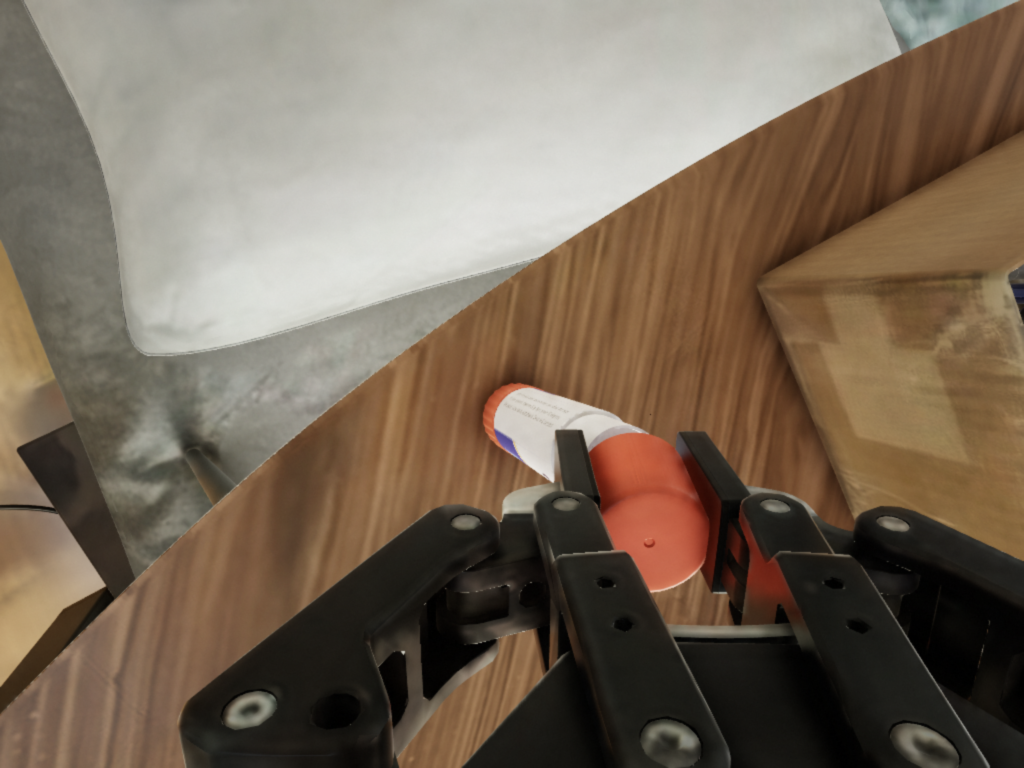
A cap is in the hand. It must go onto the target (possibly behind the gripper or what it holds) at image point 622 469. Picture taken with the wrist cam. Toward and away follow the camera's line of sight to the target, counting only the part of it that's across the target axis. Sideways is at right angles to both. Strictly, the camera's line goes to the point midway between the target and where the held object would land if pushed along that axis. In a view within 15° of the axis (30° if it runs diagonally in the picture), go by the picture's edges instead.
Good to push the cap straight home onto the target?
Not yet. Swing the cap's back end 22° toward the top of the picture and 8° away from the viewer, pivoting on its leading end. Move the cap 1.6 mm toward the top of the picture and 0.9 mm away from the viewer. Then slide it straight on.
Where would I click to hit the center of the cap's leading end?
(631, 481)
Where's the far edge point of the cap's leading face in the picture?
(675, 506)
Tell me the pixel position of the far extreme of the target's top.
(657, 487)
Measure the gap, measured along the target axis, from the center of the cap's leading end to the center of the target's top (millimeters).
8.2 mm
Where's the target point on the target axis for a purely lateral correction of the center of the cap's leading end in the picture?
(637, 476)
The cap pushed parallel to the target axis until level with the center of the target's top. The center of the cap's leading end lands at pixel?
(616, 473)
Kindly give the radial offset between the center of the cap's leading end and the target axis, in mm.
1.9 mm
